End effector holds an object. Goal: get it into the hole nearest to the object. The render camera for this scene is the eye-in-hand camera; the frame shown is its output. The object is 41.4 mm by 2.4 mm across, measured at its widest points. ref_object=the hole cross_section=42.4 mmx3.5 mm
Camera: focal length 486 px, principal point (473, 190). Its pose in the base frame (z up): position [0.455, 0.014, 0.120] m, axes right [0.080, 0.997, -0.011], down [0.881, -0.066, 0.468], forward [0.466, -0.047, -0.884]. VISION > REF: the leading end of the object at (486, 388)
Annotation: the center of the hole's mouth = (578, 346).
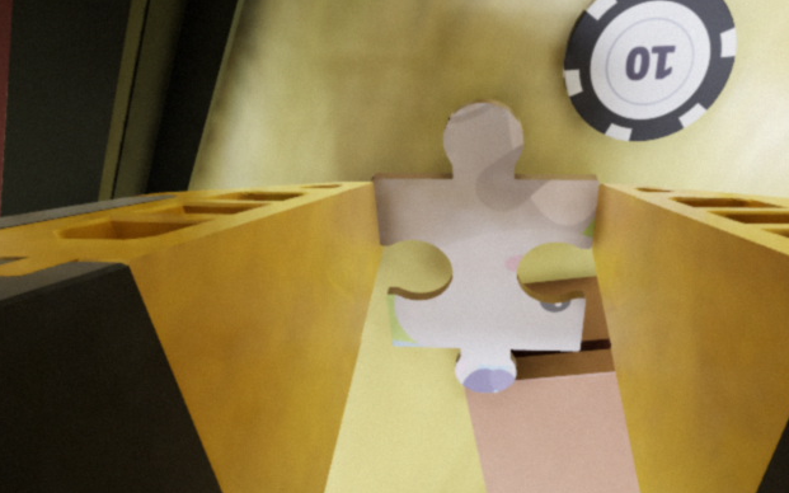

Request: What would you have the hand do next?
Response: Swing the object's rear end 7.0 deg left, pivoting on its leading end. Roll it 2.3 deg counterclockwise, as seen from its rear end. Move the object 24 mm right and 12 mm away from the camera. Then push it straight in.

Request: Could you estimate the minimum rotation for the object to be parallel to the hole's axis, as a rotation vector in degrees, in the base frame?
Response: [0, 0, 7]

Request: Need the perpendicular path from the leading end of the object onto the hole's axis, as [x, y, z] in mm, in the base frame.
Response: [-1.5, 23.9, -12.1]

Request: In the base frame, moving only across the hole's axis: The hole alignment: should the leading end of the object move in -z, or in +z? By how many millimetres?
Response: -z, 12 mm

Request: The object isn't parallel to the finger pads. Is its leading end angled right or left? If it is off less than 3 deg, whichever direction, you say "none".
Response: none
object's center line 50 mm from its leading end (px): (484, 205)
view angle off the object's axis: 39.8 deg
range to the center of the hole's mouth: 13.4 cm
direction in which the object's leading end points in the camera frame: [0.02, 0.88, 0.47]
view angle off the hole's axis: 43.8 deg
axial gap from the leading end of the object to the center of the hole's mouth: 2 mm
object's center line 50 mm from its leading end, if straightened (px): (451, 207)
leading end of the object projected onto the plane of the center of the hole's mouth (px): (487, 394)
